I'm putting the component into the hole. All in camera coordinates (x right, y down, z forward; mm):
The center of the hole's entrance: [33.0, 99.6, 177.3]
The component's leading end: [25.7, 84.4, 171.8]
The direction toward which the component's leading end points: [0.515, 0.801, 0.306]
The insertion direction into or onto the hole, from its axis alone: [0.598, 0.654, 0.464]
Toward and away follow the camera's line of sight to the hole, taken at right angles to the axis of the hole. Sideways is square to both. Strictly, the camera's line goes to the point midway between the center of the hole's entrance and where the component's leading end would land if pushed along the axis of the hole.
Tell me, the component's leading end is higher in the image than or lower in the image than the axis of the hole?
Higher

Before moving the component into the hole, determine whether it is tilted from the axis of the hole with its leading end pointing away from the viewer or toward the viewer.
Toward

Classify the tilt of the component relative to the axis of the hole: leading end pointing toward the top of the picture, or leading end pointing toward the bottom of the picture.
Down

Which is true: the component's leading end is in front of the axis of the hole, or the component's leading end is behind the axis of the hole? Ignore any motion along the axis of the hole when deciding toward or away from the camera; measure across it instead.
Behind
